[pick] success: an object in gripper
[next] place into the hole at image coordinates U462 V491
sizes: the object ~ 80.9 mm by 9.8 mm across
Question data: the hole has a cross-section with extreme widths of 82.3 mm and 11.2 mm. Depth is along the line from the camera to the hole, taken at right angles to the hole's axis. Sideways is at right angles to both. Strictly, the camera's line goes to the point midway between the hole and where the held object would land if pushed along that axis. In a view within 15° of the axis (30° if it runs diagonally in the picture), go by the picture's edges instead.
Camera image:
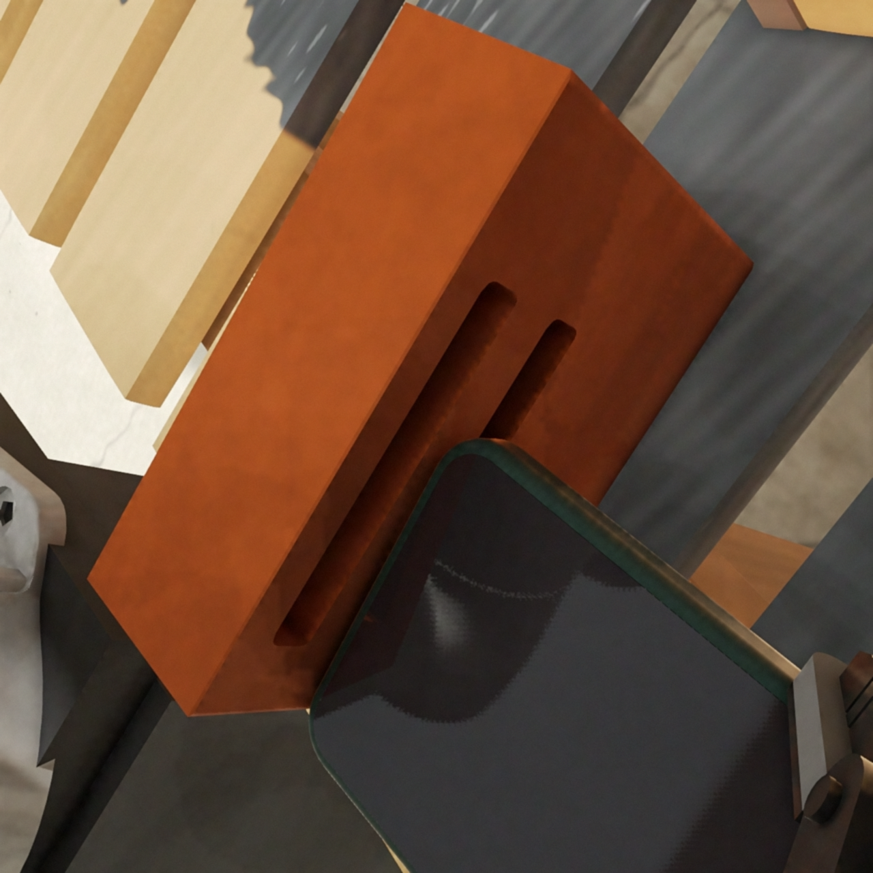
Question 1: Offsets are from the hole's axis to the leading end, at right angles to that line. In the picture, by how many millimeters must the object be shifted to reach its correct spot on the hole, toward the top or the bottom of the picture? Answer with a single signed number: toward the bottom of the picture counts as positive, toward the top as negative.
-24.8 mm
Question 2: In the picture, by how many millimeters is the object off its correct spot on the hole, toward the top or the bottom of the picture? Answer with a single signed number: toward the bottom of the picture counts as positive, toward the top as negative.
+24.8 mm
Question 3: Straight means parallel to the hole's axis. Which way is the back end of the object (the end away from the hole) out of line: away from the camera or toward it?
Away from the camera
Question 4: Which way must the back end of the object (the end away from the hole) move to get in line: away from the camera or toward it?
Toward it
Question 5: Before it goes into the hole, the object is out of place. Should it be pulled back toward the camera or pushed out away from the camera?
Pushed out
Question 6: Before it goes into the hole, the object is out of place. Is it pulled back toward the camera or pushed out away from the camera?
Pulled back
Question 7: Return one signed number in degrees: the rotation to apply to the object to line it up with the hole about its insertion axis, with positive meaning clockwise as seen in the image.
9.0
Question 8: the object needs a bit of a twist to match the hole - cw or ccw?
cw
